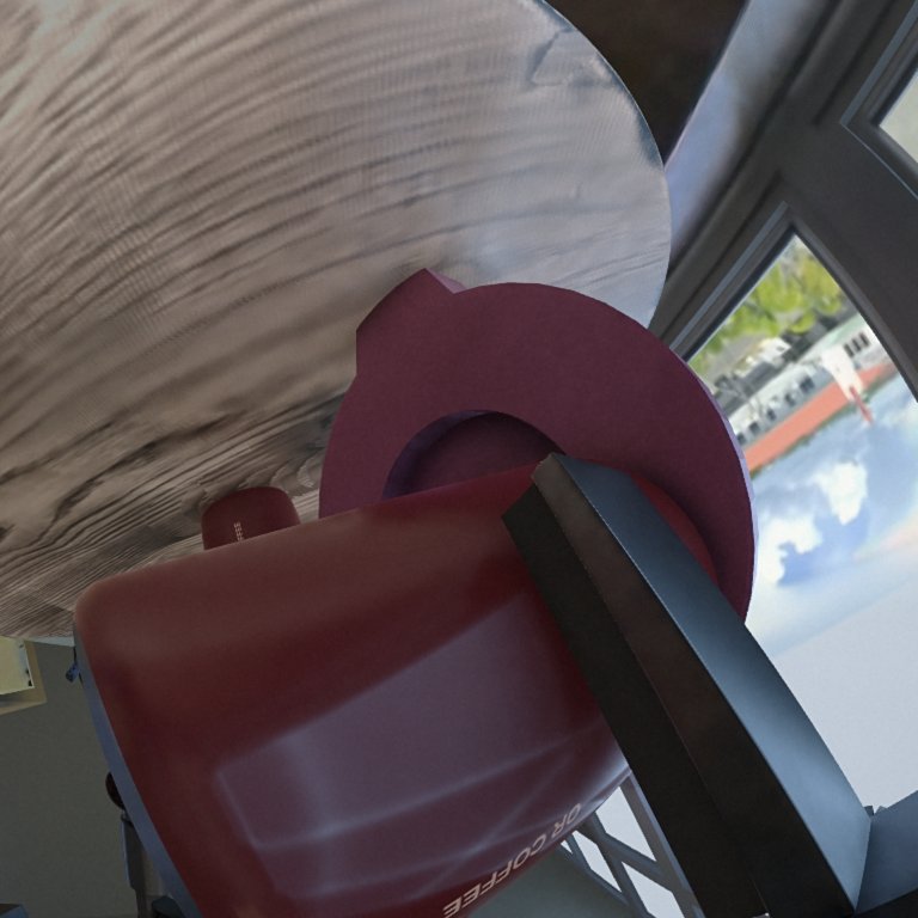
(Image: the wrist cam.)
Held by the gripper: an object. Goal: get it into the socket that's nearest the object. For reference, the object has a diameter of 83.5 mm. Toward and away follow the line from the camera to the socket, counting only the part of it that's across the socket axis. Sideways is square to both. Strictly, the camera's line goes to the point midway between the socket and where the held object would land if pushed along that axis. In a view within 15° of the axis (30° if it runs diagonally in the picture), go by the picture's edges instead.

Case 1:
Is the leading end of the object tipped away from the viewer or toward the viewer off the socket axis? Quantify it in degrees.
toward, 1 deg
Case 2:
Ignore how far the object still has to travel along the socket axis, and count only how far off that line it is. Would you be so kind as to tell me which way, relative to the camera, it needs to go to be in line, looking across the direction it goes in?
Away from the camera
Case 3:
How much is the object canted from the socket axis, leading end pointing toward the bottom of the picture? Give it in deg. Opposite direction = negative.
-1
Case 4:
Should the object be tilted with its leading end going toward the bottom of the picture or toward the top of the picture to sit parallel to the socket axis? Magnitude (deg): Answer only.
down, 1 deg
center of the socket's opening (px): (472, 550)
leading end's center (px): (570, 608)
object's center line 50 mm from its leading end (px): (458, 678)
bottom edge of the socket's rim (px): (524, 678)
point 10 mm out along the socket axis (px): (452, 555)
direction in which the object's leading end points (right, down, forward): [0.62, -0.03, 0.78]
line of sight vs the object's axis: 31 deg
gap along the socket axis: 0.2 cm
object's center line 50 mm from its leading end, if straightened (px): (458, 675)
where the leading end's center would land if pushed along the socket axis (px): (573, 606)
